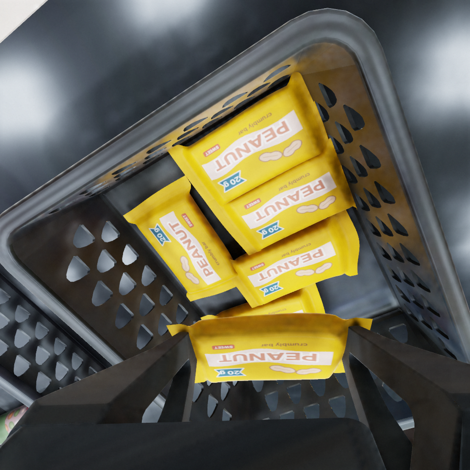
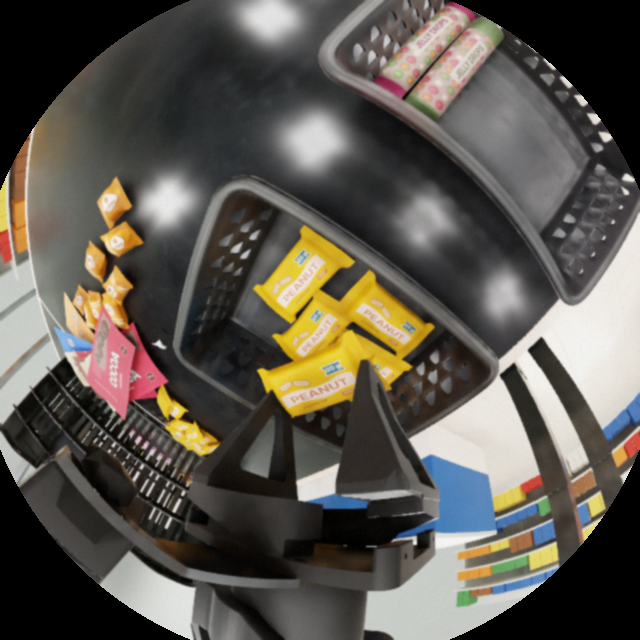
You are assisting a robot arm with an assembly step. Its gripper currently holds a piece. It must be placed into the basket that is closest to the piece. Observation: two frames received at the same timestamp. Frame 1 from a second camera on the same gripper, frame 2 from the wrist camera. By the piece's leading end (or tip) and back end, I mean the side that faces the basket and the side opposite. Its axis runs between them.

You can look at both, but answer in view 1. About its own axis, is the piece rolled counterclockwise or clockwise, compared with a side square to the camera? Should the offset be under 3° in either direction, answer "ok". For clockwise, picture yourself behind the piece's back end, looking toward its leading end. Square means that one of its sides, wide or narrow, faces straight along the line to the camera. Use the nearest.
ok
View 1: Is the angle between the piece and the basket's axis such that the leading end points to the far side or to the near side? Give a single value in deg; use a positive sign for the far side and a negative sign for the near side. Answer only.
-8
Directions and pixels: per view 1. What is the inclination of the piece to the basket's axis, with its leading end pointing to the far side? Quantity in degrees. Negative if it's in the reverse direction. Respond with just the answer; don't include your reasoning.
-8
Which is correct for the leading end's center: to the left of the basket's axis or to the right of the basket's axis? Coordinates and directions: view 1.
left
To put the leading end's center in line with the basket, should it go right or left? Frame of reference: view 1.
right
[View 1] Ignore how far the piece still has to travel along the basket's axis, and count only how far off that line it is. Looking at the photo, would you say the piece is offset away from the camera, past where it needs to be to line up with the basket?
No
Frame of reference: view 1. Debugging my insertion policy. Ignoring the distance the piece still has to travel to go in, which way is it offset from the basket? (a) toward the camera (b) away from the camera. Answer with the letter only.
a
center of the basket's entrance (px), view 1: (270, 332)
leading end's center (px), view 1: (267, 336)
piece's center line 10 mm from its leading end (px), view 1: (268, 357)
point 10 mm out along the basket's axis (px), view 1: (272, 350)
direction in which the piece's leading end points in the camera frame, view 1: [0.04, -0.61, 0.79]
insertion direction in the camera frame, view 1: [0.04, -0.50, 0.87]
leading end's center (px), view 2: (319, 376)
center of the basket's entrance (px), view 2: (317, 372)
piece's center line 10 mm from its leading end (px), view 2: (315, 386)
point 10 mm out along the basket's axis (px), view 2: (314, 383)
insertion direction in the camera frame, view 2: [0.18, -0.51, 0.84]
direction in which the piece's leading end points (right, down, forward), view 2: [0.23, -0.40, 0.89]
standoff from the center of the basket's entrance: 3.2 mm
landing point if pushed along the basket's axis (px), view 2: (320, 372)
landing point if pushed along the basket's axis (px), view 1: (267, 330)
